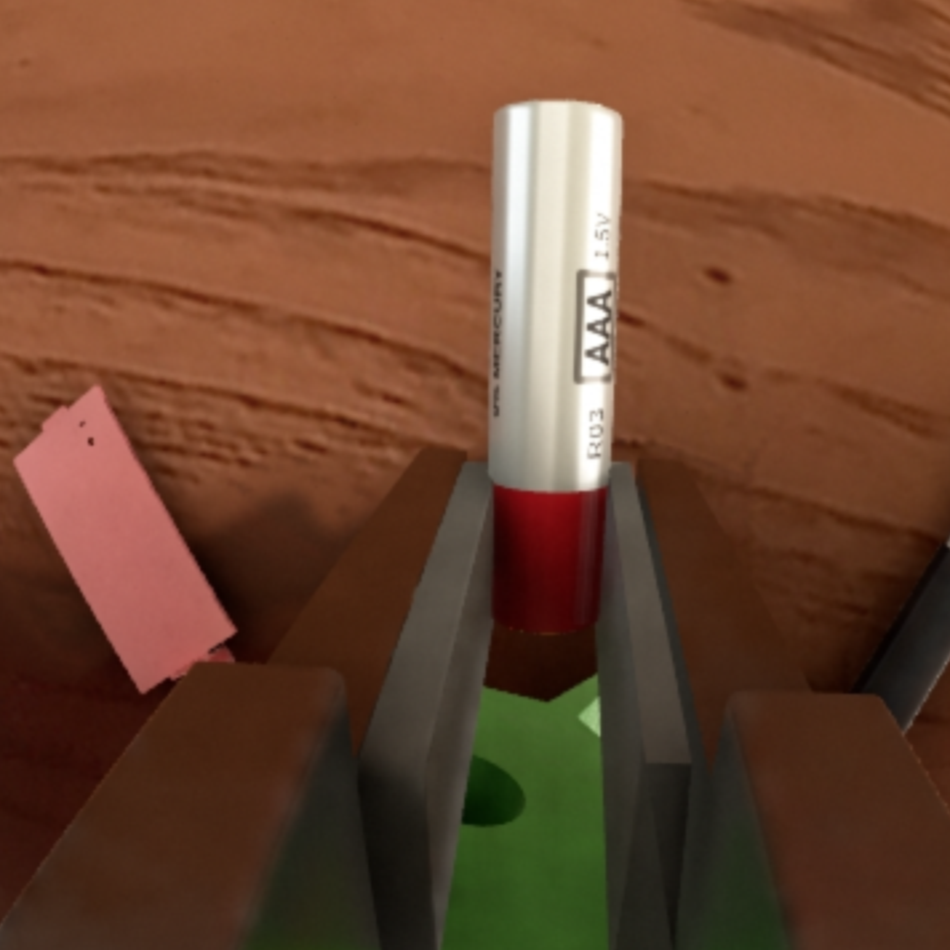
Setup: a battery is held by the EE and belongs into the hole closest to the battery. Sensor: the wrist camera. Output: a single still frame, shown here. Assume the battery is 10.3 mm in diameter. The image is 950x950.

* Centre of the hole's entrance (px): (459, 784)
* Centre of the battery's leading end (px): (544, 624)
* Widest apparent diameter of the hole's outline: 137 px
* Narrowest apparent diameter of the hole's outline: 70 px
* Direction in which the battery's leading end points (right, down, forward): [-0.02, 0.92, 0.40]
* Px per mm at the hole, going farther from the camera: 5.3
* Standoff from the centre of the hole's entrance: 17 mm
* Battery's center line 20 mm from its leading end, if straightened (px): (615, 411)
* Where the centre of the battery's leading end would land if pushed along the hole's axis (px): (491, 780)

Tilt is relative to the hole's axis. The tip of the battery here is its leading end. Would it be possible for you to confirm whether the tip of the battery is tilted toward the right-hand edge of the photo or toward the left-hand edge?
It is tilted toward the right-hand edge.

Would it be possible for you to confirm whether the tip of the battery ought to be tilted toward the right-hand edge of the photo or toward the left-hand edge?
It ought to be tilted toward the left-hand edge.

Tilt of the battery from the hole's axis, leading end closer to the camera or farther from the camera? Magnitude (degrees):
5° farther

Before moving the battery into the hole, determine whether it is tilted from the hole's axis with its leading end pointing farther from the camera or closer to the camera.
Farther

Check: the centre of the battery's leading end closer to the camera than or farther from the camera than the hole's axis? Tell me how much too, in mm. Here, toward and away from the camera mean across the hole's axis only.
3 mm farther
